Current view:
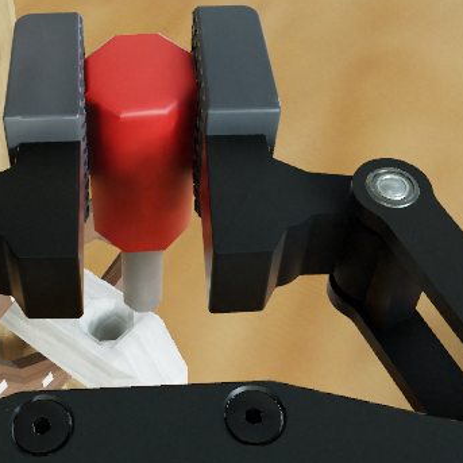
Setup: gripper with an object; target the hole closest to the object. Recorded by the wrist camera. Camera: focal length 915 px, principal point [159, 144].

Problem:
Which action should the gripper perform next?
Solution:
Swing the object's top 11° farther from the camera, pivoting on its bottom. Move the object 6 mm left and 8 mm farther from the camera. Then slide it straight in.
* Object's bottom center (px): [142, 306]
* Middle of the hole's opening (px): [106, 320]
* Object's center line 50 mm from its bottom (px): [140, 104]
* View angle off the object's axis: 28°
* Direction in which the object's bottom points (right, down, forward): [-0.01, 0.61, 0.79]
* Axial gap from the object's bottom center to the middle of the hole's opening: 13 mm
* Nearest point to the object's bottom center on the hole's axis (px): [102, 271]
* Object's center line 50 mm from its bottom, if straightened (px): [131, 49]
